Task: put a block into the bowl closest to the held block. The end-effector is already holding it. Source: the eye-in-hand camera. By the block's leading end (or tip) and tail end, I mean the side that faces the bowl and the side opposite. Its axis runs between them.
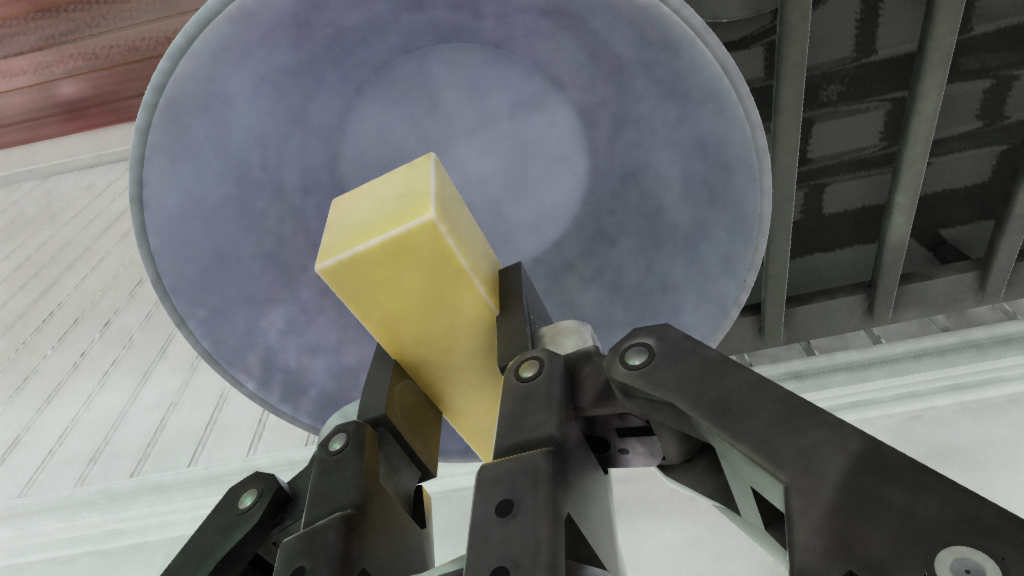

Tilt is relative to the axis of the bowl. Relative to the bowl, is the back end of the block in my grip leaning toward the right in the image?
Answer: Yes
